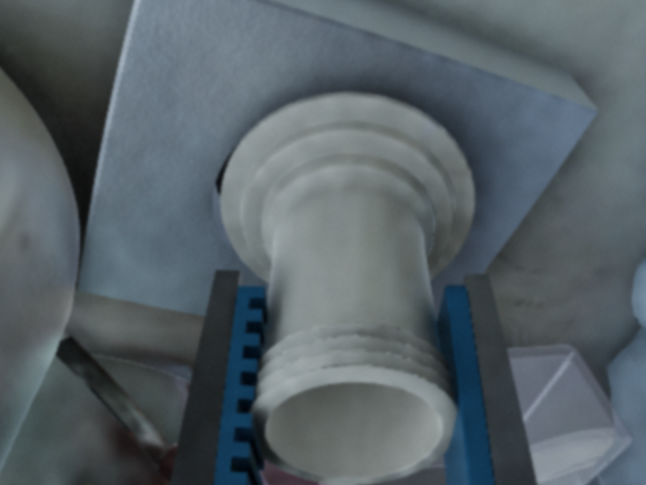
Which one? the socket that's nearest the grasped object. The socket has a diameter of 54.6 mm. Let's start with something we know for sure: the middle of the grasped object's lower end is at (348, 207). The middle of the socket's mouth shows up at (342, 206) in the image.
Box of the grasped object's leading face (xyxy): [221, 91, 473, 300]
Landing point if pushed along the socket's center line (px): (343, 187)
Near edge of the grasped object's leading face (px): (328, 92)
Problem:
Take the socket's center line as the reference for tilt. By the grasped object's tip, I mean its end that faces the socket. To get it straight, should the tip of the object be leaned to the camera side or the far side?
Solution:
Lean it 9° to the camera side.
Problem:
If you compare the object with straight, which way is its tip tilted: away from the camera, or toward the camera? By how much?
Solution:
Away from the camera, 9 degrees
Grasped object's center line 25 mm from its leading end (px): (349, 293)
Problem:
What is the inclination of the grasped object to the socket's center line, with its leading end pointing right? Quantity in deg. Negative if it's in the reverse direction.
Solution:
6
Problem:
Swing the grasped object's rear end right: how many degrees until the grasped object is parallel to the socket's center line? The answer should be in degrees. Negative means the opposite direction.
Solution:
6
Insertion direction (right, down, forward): [-0.16, -0.58, 0.80]
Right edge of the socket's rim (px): (466, 180)
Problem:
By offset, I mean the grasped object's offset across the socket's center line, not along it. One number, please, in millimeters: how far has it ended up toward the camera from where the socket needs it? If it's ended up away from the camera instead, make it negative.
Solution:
+5 mm
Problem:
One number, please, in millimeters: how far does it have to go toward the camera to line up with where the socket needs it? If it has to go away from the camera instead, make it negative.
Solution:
-5 mm
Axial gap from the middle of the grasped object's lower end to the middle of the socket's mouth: 6 mm
